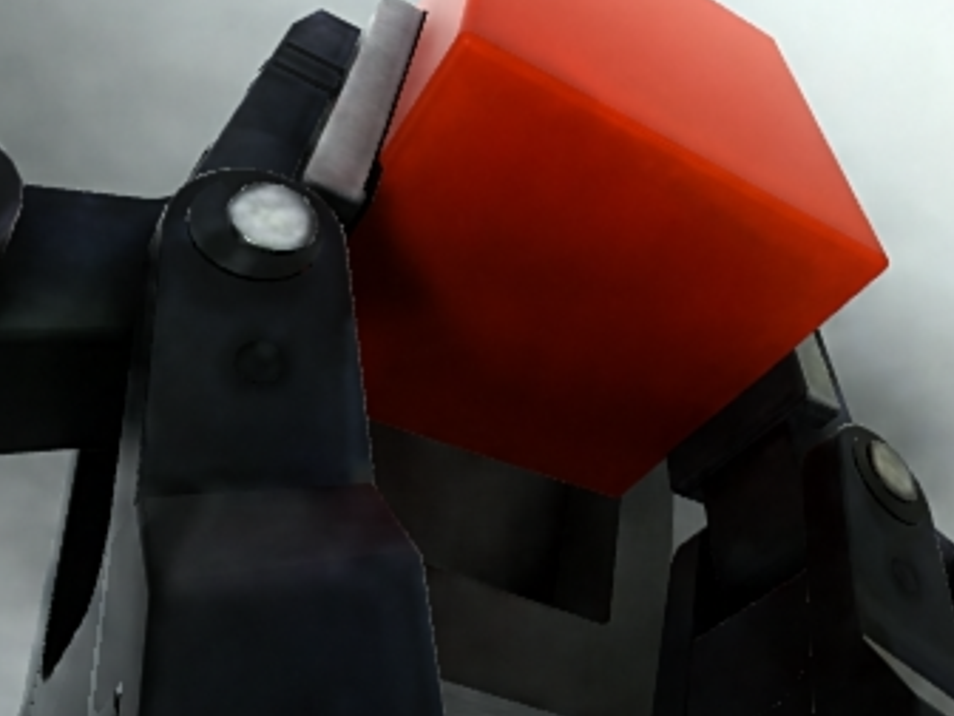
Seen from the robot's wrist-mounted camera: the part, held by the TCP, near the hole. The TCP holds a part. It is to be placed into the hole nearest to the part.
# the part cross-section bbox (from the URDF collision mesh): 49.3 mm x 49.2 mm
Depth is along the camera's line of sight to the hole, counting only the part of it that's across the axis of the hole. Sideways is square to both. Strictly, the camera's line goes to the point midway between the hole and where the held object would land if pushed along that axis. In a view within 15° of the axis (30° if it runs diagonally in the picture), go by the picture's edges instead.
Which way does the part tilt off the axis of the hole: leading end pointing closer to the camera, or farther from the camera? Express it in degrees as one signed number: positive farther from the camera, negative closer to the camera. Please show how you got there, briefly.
If it were straight, the part would be seen about 38° from end-on
It's seen about 48° from end-on
Its tail end leans 48 - 38 = 10° farther from the camera, so its leading end points closer to the camera
Answer: -10
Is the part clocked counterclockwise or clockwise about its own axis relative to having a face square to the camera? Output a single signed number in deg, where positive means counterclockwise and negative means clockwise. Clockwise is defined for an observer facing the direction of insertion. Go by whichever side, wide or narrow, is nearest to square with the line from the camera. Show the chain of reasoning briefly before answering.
Across its leading end, its midline runs from (304, 223) to (608, 346)
Square to the camera, that would run from (336, 183) to (600, 397)
So it's rolled about 23° counterclockwise
Answer: +23
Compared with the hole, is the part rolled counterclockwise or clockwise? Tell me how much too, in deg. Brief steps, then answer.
Across its leading end, its midline runs from (304, 223) to (608, 346)
Matched to the hole, that would run from (309, 213) to (608, 357)
So it's rolled about 5° counterclockwise
Answer: counterclockwise, 5 degrees
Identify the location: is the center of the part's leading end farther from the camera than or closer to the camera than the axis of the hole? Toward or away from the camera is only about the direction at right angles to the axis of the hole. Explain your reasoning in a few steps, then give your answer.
Leading end at (468, 290), hole at (483, 376)
Gap along the axis ≈ 7.4 mm
Pushed straight in, it lands at (447, 313)
Its miss has a component of 18.1 px farther from the camera
Scale that way ≈ 5.9 px/mm
Offset = 18.1 / 5.9 = 3.1 mm
Answer: farther
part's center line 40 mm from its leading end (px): (626, 92)
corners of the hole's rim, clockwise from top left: (383, 178), (638, 302), (609, 627), (228, 495)
